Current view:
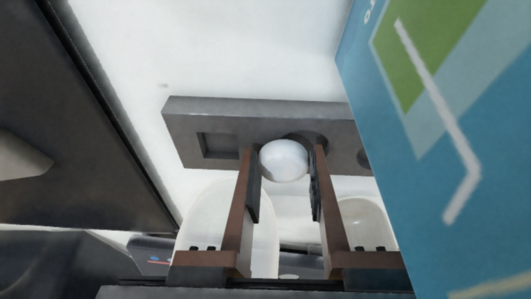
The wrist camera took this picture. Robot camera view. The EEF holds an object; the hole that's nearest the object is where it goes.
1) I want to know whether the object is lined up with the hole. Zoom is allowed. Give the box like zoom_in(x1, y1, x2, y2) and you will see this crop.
zoom_in(210, 50, 390, 230)
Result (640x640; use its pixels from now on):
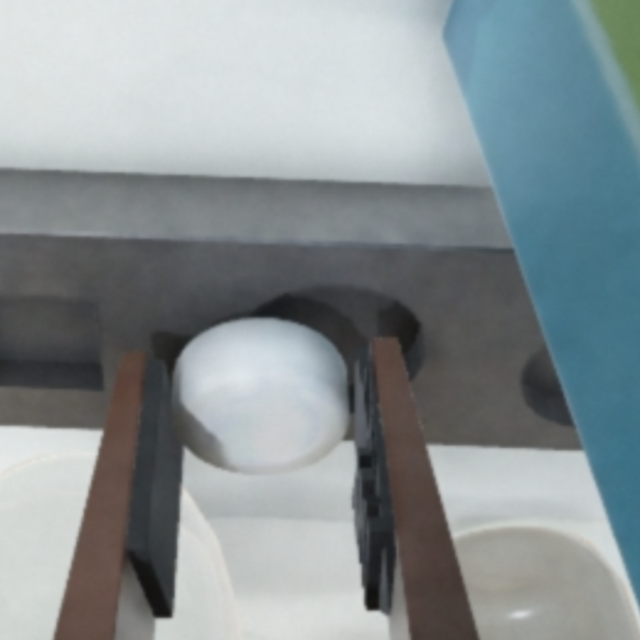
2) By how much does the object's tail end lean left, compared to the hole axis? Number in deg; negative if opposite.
0
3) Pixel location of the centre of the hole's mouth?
(325, 356)
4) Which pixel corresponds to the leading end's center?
(259, 376)
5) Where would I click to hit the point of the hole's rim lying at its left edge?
(228, 361)
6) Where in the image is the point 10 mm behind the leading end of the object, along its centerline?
(259, 419)
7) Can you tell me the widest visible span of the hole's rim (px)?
199
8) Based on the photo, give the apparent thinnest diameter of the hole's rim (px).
130
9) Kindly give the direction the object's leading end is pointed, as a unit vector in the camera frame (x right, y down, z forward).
[0.05, -0.74, 0.67]
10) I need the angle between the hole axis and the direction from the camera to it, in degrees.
48
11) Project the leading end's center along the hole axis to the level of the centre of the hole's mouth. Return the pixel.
(259, 356)
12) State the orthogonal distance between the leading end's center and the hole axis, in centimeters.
1.25
